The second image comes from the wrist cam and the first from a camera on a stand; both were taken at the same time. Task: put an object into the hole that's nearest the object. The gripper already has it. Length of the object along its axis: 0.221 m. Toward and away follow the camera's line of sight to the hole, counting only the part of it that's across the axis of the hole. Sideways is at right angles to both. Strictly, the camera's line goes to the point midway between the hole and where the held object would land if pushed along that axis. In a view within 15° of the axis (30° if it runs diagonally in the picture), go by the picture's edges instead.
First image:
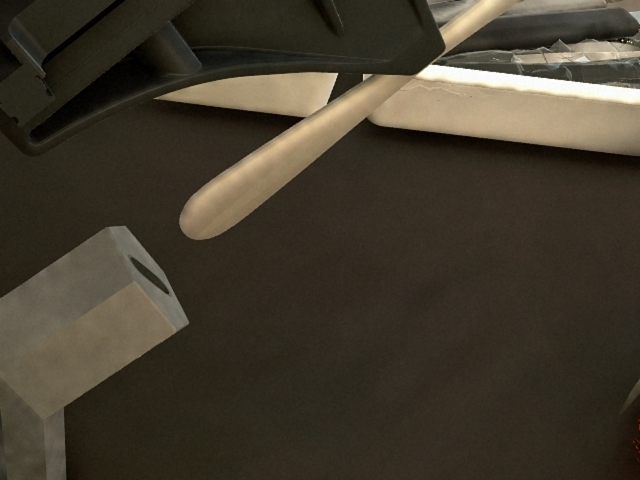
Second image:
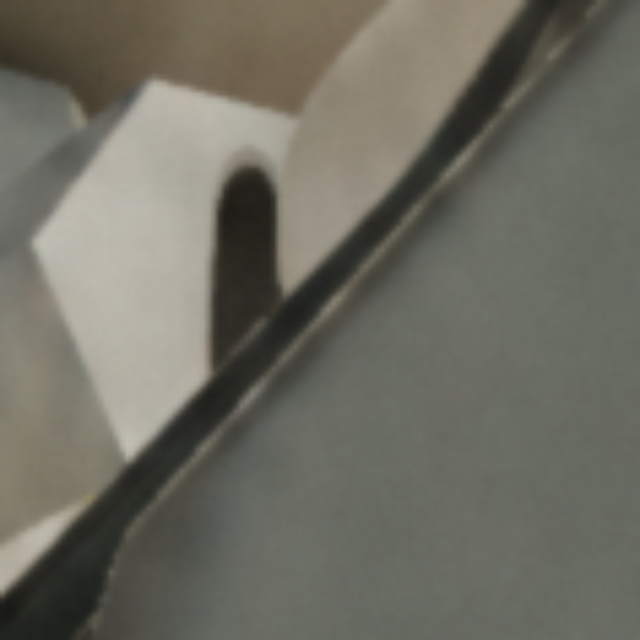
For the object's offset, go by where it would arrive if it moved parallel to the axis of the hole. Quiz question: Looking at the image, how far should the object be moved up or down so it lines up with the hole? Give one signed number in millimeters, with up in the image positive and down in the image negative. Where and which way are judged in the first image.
-5 mm
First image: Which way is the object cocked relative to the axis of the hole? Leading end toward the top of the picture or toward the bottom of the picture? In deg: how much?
3° down
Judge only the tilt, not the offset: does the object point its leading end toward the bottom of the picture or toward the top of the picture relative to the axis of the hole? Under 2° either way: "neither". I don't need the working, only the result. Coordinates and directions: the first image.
Down
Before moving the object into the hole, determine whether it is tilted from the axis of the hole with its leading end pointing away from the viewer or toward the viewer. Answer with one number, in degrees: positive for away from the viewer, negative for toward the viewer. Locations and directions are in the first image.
-8
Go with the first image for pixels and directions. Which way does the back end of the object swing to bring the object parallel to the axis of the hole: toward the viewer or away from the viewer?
Toward
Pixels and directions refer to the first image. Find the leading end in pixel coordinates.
(183, 232)
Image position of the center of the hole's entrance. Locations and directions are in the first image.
(150, 276)
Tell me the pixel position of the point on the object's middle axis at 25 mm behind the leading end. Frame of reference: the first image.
(257, 177)
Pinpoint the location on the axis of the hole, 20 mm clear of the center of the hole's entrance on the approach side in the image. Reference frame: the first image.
(211, 235)
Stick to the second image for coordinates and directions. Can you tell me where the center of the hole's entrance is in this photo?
(247, 291)
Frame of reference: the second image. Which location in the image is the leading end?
(290, 245)
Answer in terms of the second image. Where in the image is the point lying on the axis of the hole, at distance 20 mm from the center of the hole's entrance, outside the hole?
(383, 205)
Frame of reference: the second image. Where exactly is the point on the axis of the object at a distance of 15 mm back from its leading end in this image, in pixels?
(378, 154)
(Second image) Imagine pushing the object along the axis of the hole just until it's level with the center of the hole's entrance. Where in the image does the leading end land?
(197, 305)
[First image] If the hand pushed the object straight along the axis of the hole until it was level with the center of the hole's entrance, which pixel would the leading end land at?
(140, 261)
